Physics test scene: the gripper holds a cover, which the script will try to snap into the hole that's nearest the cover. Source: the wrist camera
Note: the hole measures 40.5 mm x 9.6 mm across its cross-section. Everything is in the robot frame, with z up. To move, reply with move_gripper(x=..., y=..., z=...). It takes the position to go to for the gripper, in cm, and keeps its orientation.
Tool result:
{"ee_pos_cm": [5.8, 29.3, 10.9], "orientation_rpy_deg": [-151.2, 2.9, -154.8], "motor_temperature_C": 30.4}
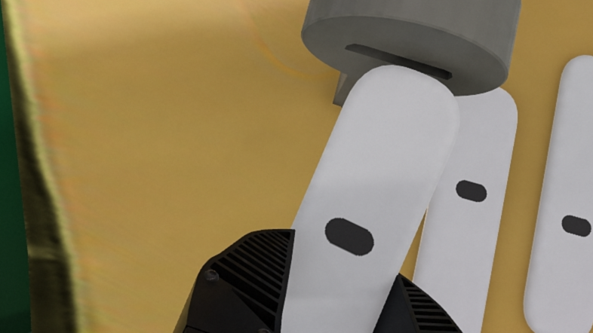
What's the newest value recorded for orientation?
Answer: [-151.2, 2.9, -154.8]
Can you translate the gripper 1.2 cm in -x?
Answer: move_gripper(x=4.6, y=29.3, z=10.9)
